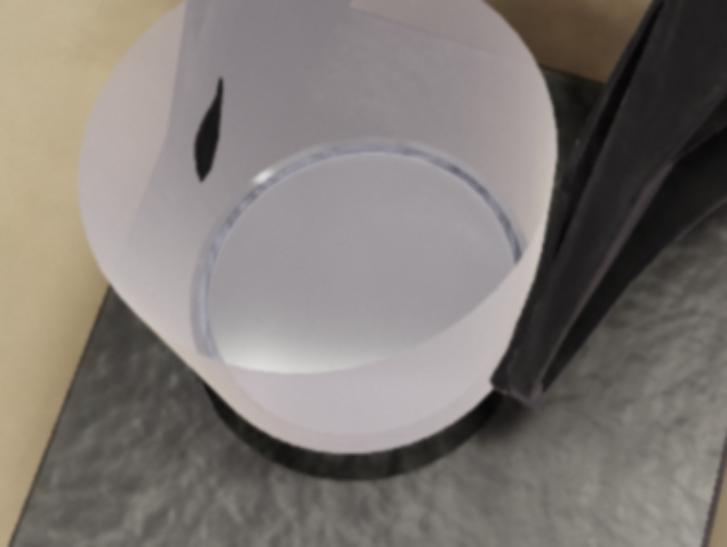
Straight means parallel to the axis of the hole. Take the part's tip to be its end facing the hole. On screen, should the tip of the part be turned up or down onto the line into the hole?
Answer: up
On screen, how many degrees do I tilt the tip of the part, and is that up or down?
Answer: 12°, up
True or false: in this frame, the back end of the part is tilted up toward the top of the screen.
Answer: True
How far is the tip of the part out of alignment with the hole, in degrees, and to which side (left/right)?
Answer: 7 degrees, right
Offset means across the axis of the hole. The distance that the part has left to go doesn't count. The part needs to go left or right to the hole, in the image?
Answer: Left
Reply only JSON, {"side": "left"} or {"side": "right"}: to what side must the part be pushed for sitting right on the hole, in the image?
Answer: {"side": "left"}
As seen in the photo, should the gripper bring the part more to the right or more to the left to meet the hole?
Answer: It should bring it more to the left.
